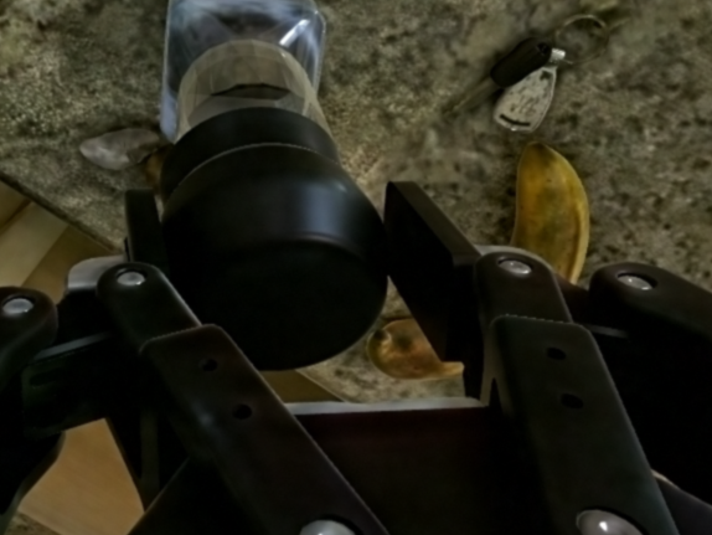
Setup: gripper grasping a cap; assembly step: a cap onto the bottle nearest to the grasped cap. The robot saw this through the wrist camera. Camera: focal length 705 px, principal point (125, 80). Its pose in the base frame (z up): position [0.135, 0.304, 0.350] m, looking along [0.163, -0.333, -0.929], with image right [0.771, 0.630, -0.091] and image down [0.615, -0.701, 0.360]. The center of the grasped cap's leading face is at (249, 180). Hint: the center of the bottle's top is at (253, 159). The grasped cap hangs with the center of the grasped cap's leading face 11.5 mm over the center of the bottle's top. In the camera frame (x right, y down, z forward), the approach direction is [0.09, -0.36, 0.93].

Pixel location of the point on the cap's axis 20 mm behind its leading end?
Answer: (263, 235)

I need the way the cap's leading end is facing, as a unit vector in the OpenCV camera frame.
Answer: [-0.02, -0.54, 0.84]

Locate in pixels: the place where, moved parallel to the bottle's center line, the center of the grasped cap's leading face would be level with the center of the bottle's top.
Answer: (246, 160)

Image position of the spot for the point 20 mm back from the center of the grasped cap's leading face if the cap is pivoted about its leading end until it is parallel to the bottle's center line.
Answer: (255, 222)

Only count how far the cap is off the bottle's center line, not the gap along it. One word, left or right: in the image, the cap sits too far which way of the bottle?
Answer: left

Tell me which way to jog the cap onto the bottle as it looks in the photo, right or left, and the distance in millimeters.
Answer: Right, 2.0 millimeters

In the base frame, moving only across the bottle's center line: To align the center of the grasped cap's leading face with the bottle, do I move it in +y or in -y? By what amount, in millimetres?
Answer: +y, 1.5 mm

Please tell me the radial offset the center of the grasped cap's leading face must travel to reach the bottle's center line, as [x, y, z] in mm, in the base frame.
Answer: [1.3, 1.5, 0.0]

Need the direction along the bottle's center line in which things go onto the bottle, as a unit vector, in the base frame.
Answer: [0.00, 0.00, -1.00]

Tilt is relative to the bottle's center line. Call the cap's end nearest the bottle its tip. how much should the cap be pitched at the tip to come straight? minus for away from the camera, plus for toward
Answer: -12.8°

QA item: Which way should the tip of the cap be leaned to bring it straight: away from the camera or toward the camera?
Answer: The tip should be leaned 12.8° away from the camera.

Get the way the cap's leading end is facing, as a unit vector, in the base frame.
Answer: [-0.22, 0.09, -0.97]

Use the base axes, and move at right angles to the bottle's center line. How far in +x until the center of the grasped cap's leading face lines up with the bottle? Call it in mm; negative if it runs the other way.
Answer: 1.3

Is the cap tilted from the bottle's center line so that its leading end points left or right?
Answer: left

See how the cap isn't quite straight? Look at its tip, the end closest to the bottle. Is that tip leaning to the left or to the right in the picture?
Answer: Left
